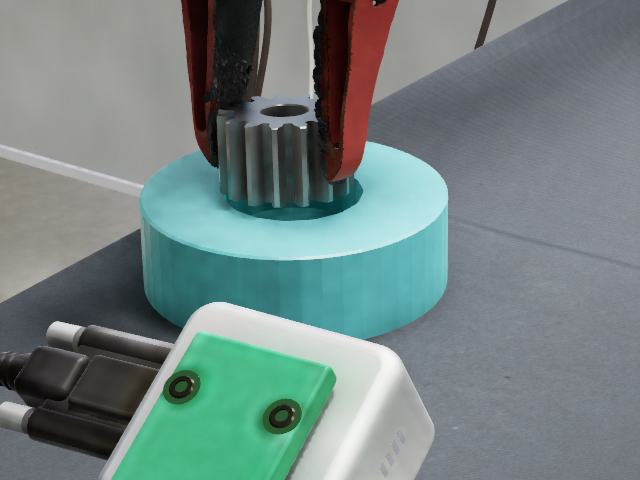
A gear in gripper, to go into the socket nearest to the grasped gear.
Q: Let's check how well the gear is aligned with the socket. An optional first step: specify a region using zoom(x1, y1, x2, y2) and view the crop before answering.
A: zoom(110, 10, 420, 320)
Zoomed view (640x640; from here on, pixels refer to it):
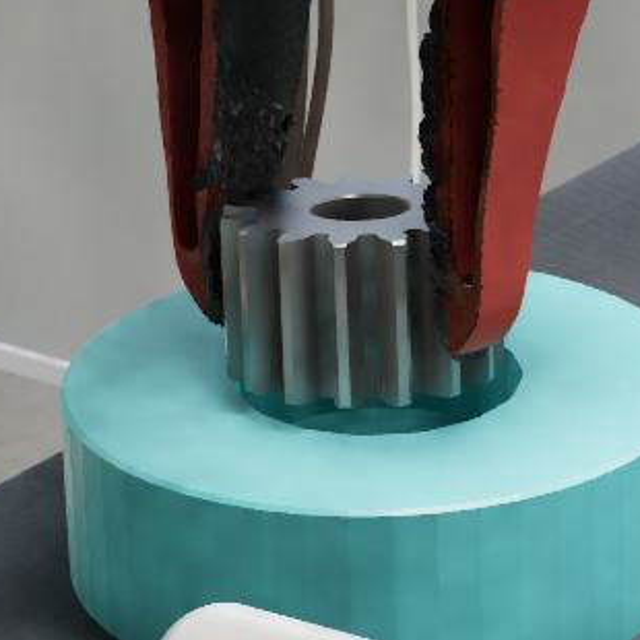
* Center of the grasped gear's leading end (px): (365, 367)
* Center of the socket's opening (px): (378, 375)
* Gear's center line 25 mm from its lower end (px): (359, 209)
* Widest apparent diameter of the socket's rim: 287 px
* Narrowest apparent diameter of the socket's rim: 115 px
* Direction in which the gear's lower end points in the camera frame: [0.03, 0.95, 0.31]
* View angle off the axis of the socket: 66°
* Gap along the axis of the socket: 2 mm
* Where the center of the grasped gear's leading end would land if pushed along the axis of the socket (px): (366, 382)
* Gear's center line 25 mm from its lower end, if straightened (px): (361, 215)

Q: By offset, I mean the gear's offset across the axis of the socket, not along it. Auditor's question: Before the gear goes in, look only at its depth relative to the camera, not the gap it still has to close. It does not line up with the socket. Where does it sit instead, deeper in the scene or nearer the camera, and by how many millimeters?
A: Nearer the camera, 2 mm

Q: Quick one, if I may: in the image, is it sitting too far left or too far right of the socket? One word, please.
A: left

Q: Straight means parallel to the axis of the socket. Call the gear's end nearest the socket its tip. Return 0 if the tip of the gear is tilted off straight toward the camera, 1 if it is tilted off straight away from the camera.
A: 0

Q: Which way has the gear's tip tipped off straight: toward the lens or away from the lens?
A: Toward the lens, by 7°.
